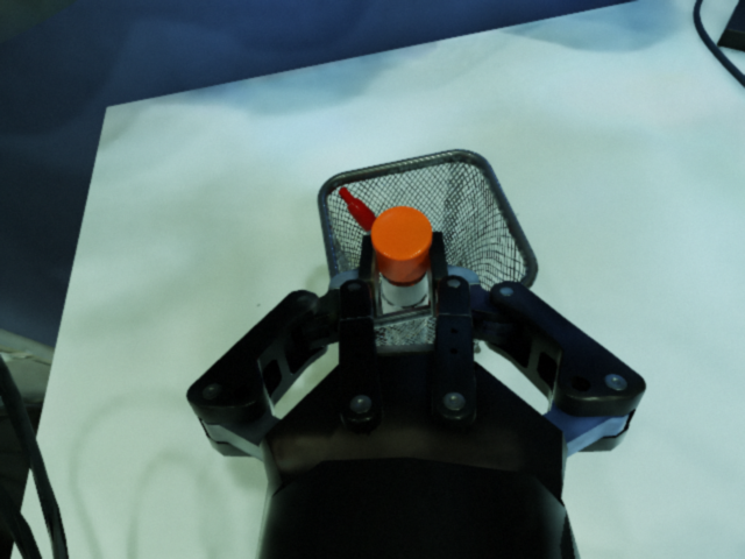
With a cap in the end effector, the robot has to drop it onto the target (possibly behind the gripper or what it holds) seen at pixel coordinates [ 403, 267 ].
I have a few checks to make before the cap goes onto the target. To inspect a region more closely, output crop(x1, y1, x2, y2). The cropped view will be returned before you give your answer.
crop(340, 200, 460, 320)
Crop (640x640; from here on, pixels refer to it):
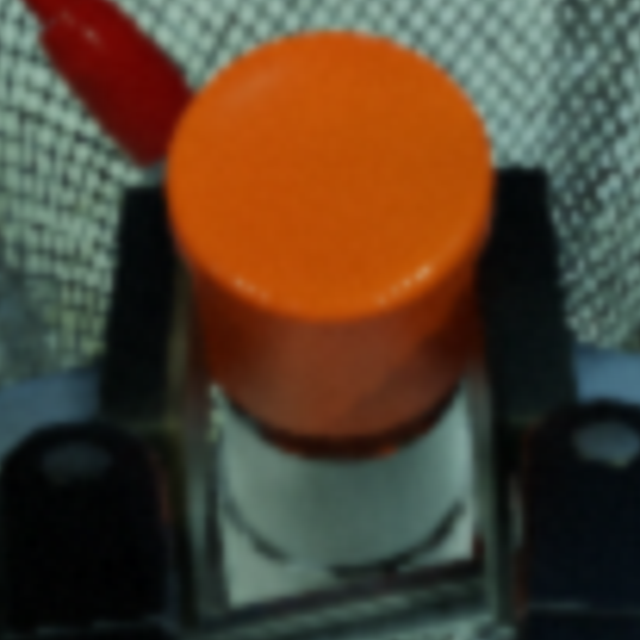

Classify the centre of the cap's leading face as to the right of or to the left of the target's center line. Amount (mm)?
0.2 mm left

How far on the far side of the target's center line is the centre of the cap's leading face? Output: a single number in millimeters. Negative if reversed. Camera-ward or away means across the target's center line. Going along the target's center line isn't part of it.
-0.5

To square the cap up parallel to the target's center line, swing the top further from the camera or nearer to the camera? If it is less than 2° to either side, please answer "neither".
further

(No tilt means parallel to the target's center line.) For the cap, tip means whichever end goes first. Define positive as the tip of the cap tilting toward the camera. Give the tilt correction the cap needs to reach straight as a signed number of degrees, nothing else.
10
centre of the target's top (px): (340, 357)
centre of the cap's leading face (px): (336, 300)
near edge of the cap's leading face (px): (342, 438)
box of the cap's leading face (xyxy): [189, 169, 486, 438]
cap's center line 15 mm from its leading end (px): (331, 225)
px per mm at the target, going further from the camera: 8.7
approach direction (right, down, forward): [0.08, 0.54, 0.84]
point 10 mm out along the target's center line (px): (338, 295)
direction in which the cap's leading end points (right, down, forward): [0.09, 0.38, 0.92]
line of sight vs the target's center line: 34°
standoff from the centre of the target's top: 9.9 mm
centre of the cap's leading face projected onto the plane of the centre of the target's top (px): (338, 361)
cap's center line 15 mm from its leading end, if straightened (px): (332, 198)
